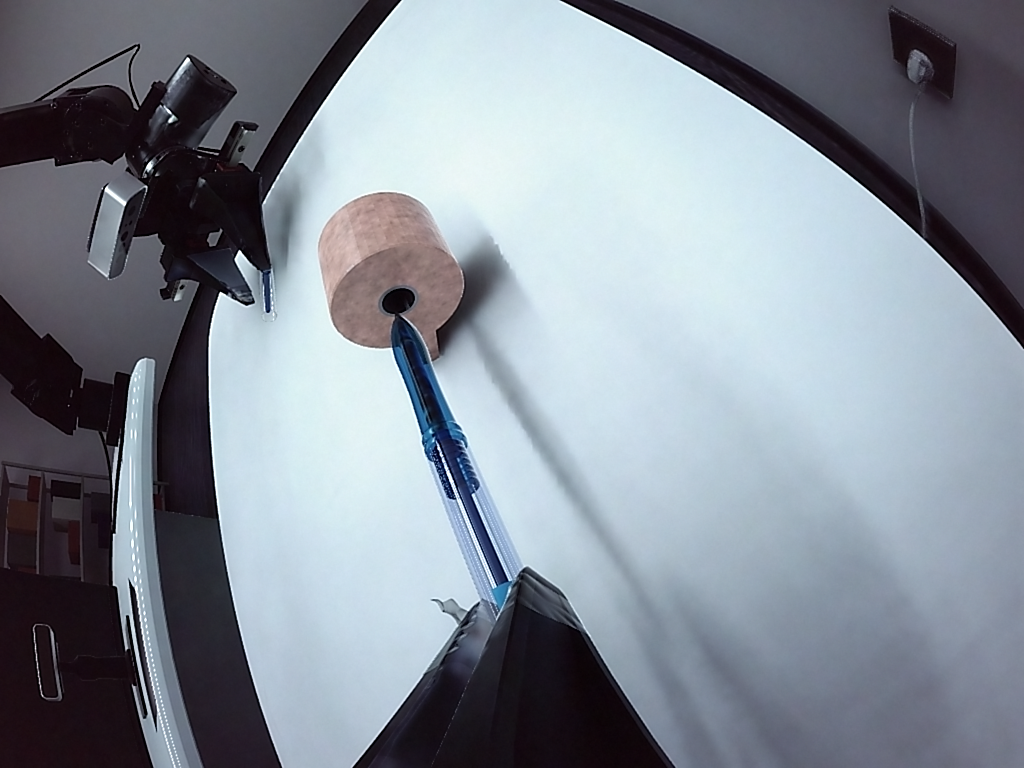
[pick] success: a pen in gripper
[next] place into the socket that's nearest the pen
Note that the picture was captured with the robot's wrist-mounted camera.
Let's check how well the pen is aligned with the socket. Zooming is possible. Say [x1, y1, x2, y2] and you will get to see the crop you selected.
[320, 260, 460, 400]
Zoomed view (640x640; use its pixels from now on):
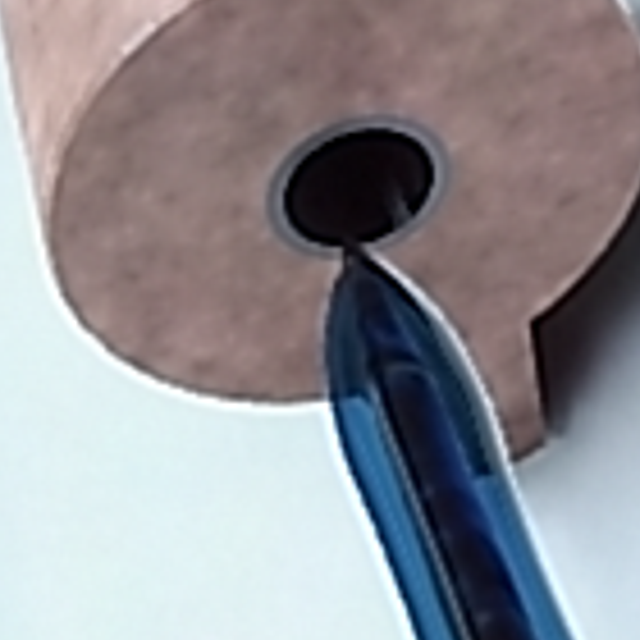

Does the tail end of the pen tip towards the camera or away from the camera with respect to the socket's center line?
Towards

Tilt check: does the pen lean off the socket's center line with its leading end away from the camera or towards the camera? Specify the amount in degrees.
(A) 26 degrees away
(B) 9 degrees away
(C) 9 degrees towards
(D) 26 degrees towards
B

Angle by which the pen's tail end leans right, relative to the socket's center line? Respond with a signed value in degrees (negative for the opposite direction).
0

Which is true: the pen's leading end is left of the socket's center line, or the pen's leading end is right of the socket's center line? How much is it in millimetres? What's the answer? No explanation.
1.9 mm left

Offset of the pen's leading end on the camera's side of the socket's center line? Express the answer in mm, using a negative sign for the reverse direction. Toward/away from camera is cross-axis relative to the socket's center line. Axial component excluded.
-2.0

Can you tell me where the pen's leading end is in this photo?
(347, 237)

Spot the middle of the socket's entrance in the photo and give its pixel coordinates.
(359, 189)

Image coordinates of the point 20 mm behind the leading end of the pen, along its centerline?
(412, 419)

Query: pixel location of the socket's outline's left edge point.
(285, 217)

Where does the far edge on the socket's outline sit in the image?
(377, 240)

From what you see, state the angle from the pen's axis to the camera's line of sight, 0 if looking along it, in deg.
37

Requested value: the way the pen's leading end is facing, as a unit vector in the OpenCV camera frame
[-0.38, -0.67, 0.63]

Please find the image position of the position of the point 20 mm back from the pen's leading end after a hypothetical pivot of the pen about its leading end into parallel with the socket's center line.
(425, 452)

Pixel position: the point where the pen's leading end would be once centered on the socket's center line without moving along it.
(366, 208)

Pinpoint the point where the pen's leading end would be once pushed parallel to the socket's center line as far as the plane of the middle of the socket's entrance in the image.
(340, 217)
